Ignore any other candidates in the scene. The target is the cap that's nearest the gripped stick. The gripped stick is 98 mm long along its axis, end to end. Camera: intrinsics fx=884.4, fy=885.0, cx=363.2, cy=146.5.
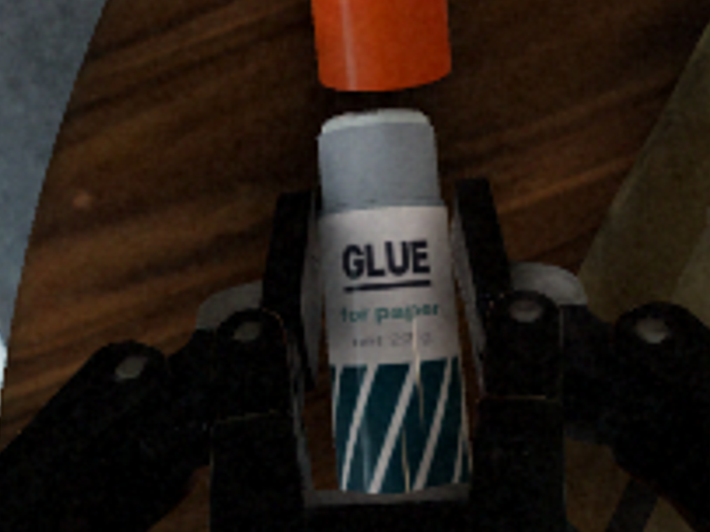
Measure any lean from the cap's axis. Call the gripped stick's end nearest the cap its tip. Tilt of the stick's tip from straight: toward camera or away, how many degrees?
Away, 26°
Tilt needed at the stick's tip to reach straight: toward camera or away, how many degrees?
Toward, 26°
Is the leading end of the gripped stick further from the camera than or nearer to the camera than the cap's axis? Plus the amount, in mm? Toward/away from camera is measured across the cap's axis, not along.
Can't tell exactly from this view: probably between 5.0 mm nearer and 9.0 mm further. I'd look again from closer, or from another side.
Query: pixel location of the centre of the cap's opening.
[385, 74]
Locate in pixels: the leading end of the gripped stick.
[374, 118]
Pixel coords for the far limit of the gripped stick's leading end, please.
[375, 127]
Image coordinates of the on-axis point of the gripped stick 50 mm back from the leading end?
[395, 362]
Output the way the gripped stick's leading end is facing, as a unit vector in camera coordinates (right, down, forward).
[-0.08, -0.99, 0.15]
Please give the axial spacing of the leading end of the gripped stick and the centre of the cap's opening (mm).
9.2 mm
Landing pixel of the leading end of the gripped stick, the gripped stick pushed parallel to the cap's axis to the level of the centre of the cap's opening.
[370, 76]
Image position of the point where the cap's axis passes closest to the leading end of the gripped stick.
[389, 116]
